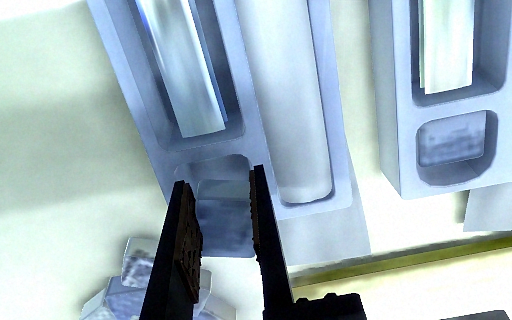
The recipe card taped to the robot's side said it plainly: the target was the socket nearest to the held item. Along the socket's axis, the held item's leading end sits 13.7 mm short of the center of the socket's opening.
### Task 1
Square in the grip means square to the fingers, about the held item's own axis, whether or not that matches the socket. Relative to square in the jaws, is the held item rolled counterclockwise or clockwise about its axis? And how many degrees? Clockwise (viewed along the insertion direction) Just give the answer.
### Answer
clockwise, 16°
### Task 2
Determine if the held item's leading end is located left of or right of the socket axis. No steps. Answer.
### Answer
right
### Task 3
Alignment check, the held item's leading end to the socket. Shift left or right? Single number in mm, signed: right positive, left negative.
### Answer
-5.2
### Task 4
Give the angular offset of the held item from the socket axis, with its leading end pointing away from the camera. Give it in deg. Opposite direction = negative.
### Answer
3
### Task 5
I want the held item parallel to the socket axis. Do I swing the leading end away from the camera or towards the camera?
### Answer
towards
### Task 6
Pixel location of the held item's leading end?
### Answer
(228, 207)
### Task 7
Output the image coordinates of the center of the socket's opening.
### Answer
(217, 189)
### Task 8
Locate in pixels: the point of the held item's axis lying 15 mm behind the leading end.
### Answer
(227, 227)
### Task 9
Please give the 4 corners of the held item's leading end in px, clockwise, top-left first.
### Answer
(198, 177), (259, 179), (255, 235), (198, 233)
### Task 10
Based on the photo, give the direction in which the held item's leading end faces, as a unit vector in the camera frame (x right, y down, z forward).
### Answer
[-0.03, -0.49, 0.87]
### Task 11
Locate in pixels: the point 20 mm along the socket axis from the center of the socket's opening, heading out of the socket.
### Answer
(216, 216)
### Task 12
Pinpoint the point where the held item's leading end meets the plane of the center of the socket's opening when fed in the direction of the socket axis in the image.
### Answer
(228, 189)
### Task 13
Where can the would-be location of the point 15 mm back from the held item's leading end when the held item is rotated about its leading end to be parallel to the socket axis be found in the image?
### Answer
(227, 228)
